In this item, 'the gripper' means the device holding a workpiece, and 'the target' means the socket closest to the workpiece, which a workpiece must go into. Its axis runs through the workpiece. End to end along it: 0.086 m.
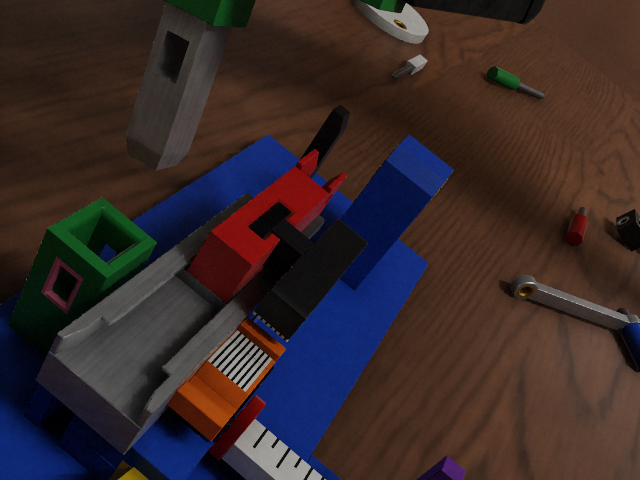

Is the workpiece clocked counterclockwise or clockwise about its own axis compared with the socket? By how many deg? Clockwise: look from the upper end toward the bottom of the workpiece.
Clockwise, 5 deg
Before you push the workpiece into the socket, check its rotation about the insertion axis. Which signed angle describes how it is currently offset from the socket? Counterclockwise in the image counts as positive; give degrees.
-5°
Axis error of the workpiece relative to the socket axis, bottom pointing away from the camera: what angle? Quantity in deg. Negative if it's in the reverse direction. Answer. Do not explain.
-14
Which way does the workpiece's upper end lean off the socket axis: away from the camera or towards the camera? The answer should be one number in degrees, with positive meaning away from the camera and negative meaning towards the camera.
14
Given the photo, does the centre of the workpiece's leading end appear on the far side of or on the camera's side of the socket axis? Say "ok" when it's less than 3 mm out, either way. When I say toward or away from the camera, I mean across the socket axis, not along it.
Far side
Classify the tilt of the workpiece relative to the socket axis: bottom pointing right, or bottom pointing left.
Right
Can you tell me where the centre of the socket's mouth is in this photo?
(104, 235)
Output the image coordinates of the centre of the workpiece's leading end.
(152, 160)
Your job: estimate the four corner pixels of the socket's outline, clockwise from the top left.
(67, 229), (101, 209), (140, 240), (107, 262)
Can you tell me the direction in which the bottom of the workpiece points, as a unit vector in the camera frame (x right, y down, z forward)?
[-0.38, 0.84, 0.39]
